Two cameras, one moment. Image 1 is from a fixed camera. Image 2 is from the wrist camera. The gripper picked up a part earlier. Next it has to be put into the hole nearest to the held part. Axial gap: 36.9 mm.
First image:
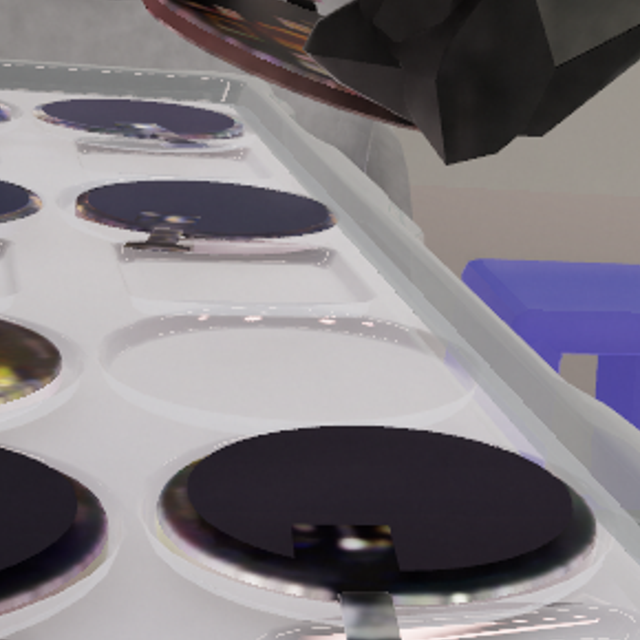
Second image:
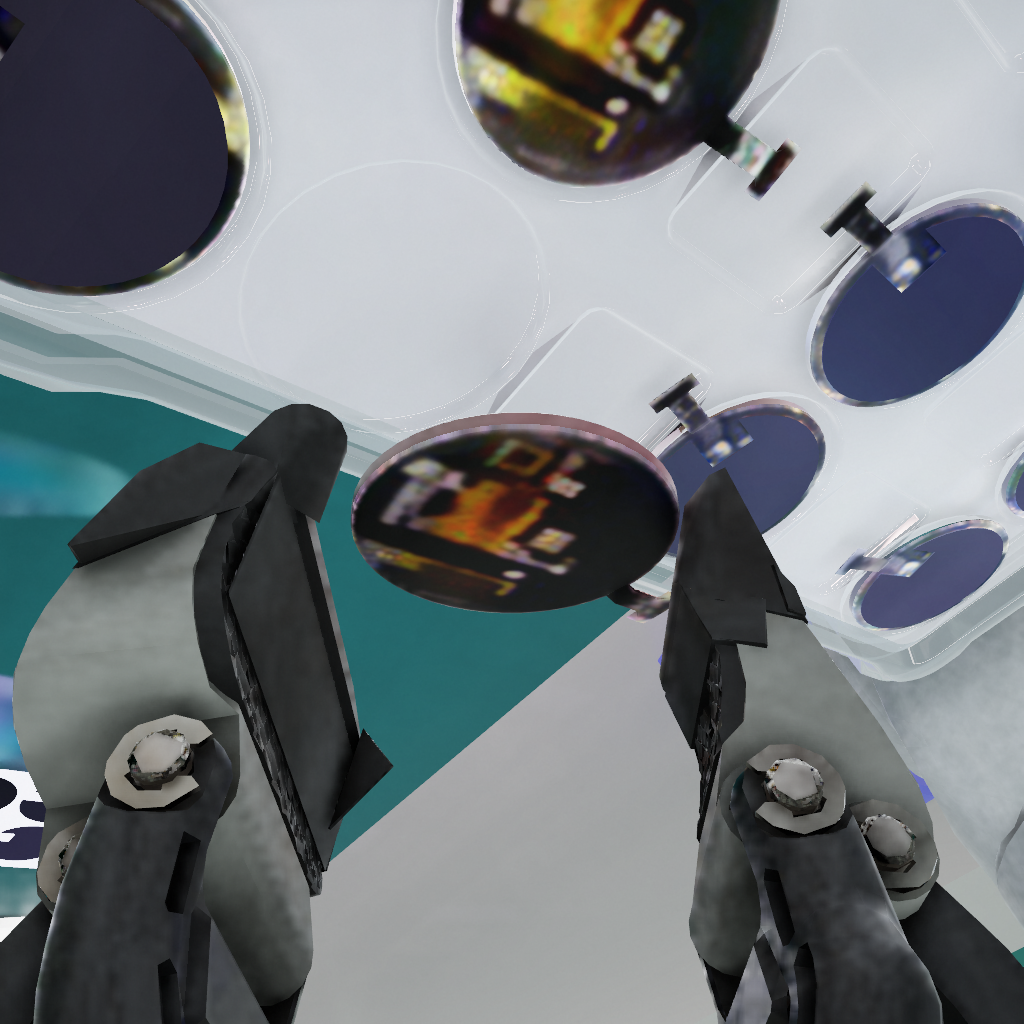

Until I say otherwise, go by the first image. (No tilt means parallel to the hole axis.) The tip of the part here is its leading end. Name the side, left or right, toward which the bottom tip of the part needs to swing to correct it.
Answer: right
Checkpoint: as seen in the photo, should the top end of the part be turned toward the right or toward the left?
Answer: left
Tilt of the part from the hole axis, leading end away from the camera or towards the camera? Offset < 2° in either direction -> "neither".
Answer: Away
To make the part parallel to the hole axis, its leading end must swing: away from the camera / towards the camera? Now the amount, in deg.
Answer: Towards, 3°
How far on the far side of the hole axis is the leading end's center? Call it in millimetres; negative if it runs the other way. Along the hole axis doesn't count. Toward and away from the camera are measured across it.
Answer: +14
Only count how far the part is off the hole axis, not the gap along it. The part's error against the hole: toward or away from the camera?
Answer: Away
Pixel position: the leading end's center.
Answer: (311, 63)
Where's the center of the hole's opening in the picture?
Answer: (293, 357)
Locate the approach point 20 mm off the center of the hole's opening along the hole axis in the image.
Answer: (301, 210)
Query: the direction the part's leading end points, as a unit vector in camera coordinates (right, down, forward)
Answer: [-0.40, 0.87, 0.30]
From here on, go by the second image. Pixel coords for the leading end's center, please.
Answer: (514, 516)
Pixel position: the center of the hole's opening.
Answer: (400, 313)
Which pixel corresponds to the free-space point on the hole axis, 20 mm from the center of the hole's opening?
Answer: (427, 392)
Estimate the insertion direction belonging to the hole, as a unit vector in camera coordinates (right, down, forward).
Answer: [-0.27, -0.71, 0.65]
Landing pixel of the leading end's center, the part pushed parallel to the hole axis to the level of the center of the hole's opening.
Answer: (454, 360)
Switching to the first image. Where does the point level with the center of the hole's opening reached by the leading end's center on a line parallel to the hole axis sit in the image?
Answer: (298, 329)
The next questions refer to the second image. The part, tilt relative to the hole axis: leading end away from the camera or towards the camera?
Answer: Towards
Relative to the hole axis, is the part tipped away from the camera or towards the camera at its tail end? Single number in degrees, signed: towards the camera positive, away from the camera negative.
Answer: -4
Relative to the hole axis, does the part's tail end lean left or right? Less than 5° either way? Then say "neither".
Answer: Left
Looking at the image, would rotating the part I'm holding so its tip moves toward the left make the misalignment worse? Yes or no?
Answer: No
